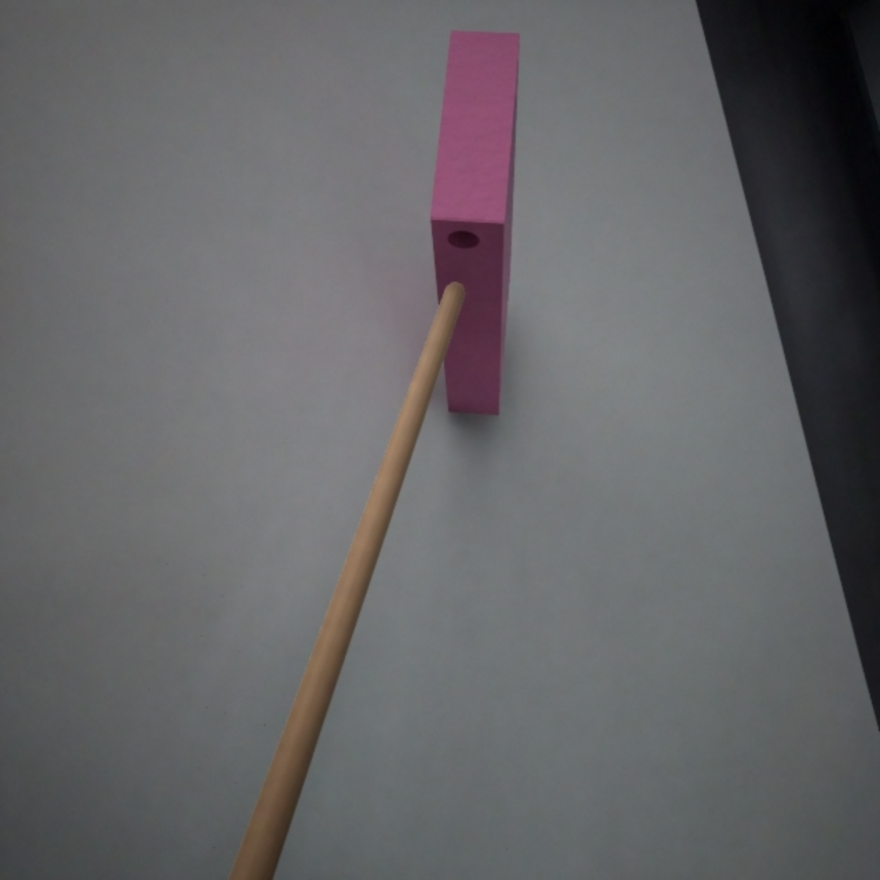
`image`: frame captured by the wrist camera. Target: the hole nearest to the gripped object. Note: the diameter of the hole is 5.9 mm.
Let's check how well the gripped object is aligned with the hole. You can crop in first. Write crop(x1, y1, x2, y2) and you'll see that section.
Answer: crop(310, 180, 600, 470)
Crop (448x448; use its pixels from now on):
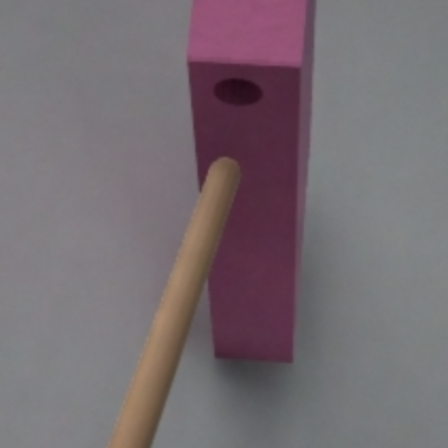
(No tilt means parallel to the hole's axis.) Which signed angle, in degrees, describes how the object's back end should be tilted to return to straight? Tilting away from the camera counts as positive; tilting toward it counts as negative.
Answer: +8°
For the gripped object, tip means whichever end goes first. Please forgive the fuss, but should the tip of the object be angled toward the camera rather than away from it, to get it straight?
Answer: Yes
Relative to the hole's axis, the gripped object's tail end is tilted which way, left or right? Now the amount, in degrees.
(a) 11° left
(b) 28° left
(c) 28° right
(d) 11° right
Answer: a
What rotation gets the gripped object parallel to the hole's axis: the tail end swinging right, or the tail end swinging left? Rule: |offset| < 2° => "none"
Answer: right
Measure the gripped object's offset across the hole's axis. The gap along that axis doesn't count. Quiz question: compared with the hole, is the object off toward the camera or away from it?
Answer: Away from it
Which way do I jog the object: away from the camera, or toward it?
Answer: toward
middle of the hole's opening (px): (237, 92)
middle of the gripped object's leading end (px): (229, 162)
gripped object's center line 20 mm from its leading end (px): (182, 295)
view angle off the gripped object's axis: 53°
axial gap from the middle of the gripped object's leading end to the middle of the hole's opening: 6.7 mm
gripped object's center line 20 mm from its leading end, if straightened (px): (214, 313)
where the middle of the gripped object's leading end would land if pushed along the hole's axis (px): (233, 113)
